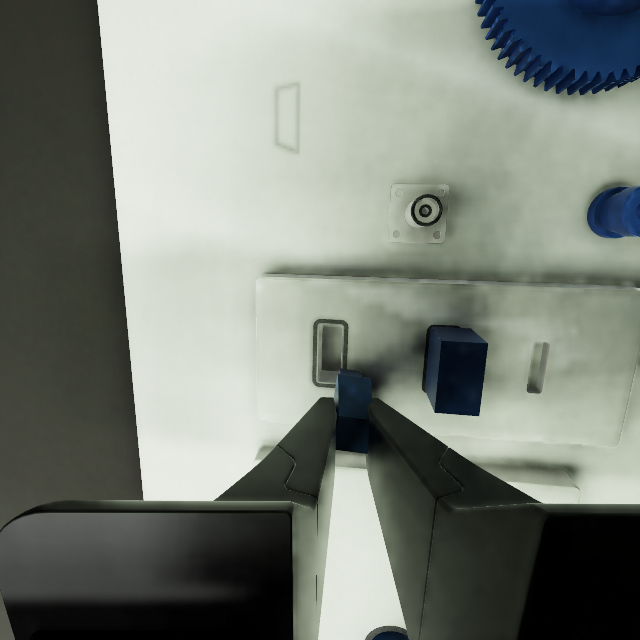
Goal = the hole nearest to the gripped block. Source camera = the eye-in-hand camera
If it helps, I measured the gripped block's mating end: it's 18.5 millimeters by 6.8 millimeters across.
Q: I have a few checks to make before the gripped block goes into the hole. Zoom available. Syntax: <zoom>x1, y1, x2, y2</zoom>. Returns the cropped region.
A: <zoom>200, 250, 440, 490</zoom>
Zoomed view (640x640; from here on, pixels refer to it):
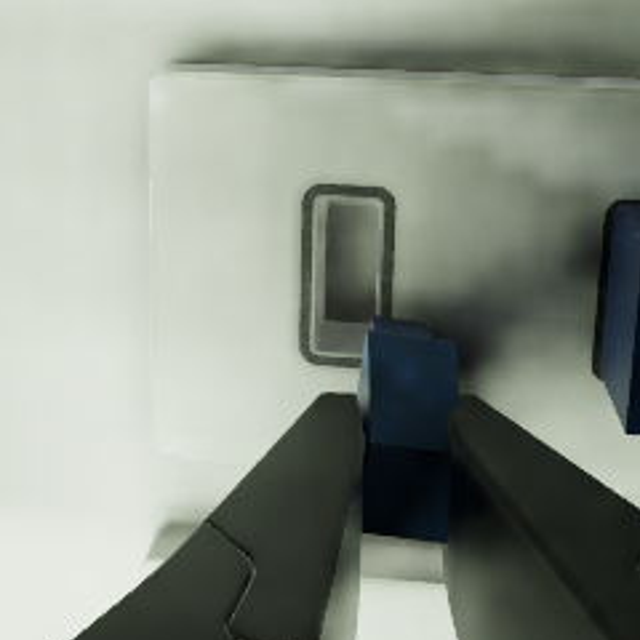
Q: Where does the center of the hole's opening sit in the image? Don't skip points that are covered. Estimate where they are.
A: x=346, y=278
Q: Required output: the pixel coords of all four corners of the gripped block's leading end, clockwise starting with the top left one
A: x=372, y=314, x=427, y=322, x=403, y=461, x=350, y=454
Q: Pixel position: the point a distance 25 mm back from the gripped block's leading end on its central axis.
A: x=408, y=491
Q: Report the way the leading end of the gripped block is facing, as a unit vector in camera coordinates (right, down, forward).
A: [-0.01, -0.20, 0.98]
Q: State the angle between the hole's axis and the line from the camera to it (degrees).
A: 18°
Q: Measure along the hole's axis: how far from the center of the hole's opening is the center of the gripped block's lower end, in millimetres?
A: 1.0 mm
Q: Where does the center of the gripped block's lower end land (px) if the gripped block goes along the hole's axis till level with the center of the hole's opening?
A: x=388, y=385
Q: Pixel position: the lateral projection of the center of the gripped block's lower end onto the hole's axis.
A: x=345, y=280
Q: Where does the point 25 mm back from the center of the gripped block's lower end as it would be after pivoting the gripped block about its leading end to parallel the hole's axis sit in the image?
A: x=377, y=494
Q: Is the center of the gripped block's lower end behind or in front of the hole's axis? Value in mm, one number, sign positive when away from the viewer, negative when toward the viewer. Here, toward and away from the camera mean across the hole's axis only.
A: +12.9
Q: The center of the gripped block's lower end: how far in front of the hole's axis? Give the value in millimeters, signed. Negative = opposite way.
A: -12.9
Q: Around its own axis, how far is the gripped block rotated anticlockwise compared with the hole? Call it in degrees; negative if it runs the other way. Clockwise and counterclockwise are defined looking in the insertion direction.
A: -7
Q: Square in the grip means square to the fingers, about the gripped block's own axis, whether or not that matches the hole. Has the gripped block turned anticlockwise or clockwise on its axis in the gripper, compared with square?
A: Clockwise
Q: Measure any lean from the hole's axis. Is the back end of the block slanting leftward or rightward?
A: It slants rightward.
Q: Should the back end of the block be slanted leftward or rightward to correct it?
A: It should be slanted leftward.
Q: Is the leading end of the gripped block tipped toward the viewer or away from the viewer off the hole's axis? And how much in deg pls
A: Away, 2°
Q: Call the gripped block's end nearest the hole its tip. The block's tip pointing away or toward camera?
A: away
